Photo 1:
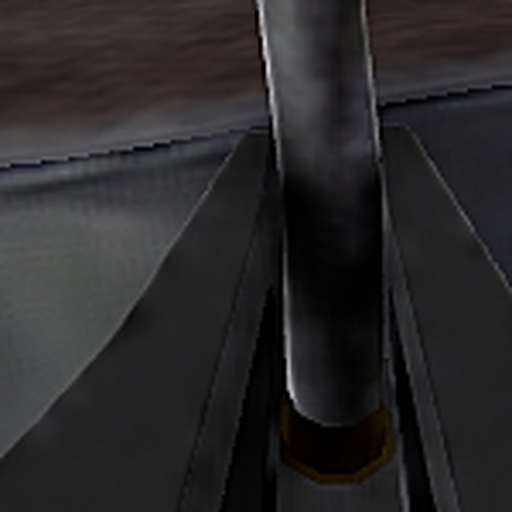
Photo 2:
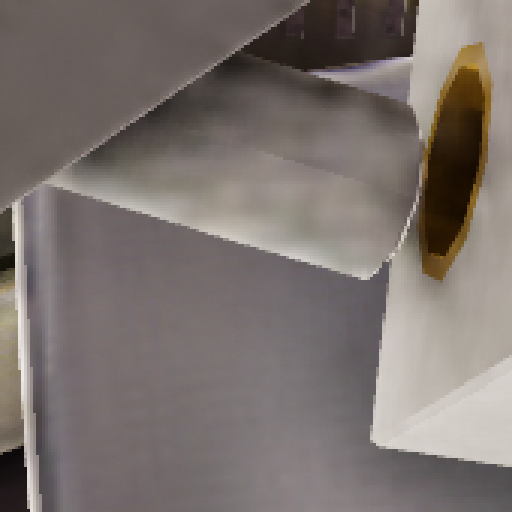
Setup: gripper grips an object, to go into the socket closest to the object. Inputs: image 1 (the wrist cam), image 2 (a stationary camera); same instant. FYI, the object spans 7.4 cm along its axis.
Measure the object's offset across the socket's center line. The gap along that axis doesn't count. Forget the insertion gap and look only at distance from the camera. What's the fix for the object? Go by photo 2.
Move it toward the camera.
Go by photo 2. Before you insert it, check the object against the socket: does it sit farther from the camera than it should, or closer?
Farther
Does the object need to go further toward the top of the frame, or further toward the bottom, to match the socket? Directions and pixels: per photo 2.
Further toward the top
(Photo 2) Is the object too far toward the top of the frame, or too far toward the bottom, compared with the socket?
Too far toward the bottom
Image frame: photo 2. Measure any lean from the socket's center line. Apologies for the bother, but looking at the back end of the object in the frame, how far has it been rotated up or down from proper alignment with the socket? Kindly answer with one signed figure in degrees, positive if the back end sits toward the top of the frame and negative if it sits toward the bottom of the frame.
+5°
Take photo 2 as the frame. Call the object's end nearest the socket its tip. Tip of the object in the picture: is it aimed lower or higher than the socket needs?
lower
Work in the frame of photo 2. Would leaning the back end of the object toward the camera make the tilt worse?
Yes
